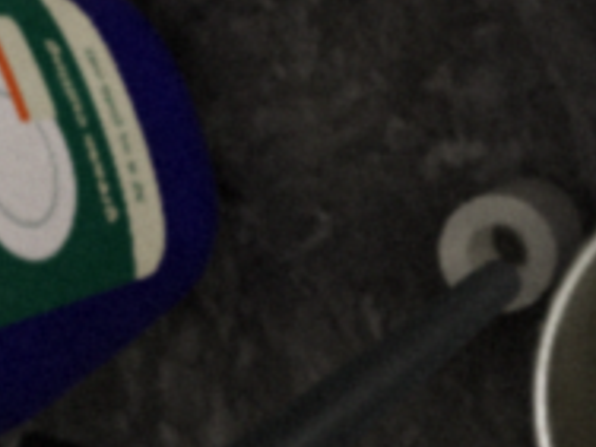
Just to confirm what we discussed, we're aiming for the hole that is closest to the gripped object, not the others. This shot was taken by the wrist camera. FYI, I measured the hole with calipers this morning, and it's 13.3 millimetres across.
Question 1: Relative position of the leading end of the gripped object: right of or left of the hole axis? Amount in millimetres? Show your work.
Leading end at [498, 282], hole at [496, 253]
Gap along the axis ≈ 1.9 mm
Pushed straight in, it lands at [500, 280]
Its miss has a component of 4.1 px right
Scale that way ≈ 4.53 px/mm
Offset = 4.1 / 4.53 = 0.9 mm
=> 0.9 mm right
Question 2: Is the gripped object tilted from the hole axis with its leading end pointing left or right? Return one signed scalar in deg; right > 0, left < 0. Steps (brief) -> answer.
Leading end at [498, 282]
50 mm back along its center line: [440, 328]
If it were straight, that would be at [442, 325]
The difference has a component of 2.2 px left
At about 5.34 px/mm, that's 2.2 / 5.34 = 0.4 mm
Its back end leans asin(0.4 / 50) = 0° that way
=> 0
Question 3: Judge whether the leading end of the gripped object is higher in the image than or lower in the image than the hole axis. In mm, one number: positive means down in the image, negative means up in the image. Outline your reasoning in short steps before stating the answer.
Leading end at [498, 282], hole at [496, 253]
Gap along the axis ≈ 1.9 mm
Pushed straight in, it lands at [500, 280]
Its miss has a component of 27.1 px down in the image
Scale that way ≈ 4.53 px/mm
Offset = 27.1 / 4.53 = 6.0 mm
=> +6.0
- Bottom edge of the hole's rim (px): [496, 283]
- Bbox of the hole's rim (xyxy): [466, 223, 526, 283]
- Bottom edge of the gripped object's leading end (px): [498, 305]
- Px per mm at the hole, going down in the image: 4.5
